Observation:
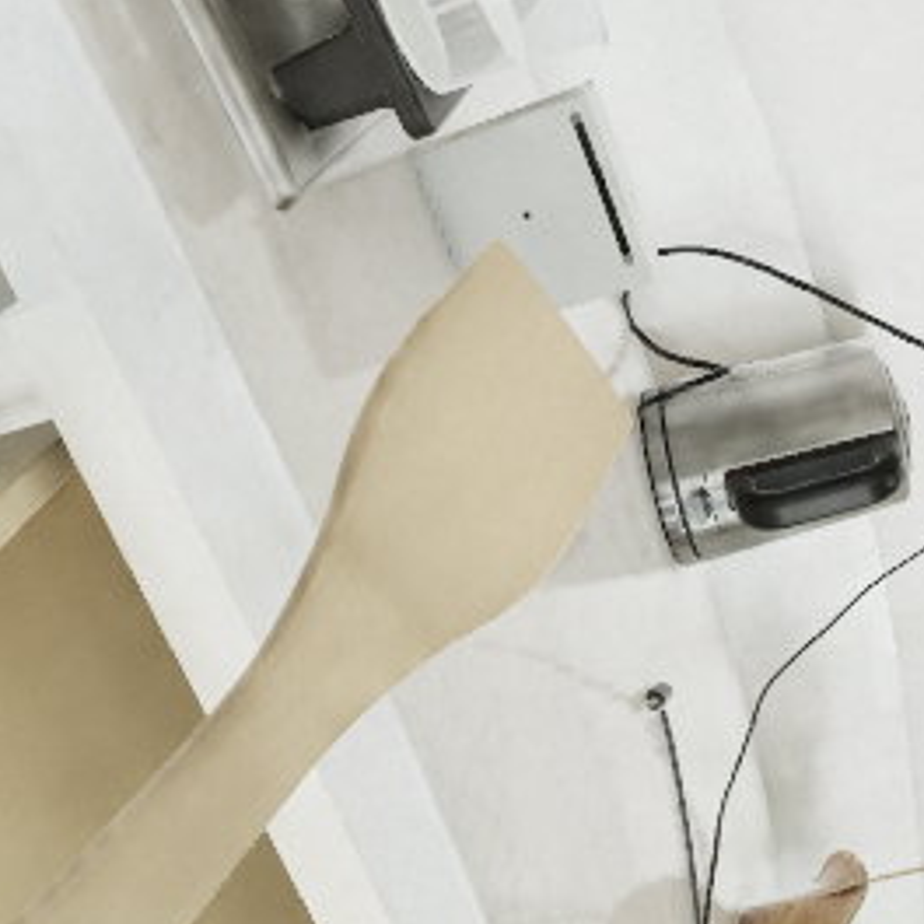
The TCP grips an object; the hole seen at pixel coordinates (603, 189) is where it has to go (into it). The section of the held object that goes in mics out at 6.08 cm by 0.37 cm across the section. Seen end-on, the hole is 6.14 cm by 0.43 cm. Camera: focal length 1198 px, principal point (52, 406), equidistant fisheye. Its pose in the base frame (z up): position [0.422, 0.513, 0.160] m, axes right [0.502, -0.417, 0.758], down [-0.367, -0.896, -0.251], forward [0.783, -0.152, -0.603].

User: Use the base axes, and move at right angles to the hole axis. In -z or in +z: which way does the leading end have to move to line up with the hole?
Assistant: -z
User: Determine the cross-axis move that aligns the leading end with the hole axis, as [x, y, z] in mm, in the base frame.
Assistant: [0.0, -8.8, -16.1]
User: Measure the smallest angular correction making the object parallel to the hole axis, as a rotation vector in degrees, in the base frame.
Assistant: [0, 19, -9]
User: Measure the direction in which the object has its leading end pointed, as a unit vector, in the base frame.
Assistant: [0.93, 0.16, 0.32]
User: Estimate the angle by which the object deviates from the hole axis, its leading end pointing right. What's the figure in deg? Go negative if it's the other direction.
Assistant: 12
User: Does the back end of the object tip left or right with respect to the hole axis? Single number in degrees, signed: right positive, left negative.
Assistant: -12
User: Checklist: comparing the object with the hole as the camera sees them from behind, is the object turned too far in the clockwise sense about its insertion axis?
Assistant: No
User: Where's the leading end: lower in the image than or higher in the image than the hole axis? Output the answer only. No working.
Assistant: higher
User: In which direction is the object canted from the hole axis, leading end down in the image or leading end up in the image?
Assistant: up
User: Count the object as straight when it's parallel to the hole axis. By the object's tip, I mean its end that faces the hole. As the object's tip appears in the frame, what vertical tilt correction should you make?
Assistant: Tip tilted down
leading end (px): (568, 327)
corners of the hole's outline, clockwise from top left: (573, 124), (582, 121), (631, 253), (622, 256)
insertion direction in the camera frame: [0.50, -0.37, 0.78]
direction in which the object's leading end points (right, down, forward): [0.65, -0.56, 0.51]
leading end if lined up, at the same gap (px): (521, 376)
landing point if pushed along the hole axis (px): (629, 158)
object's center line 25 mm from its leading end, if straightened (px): (555, 361)
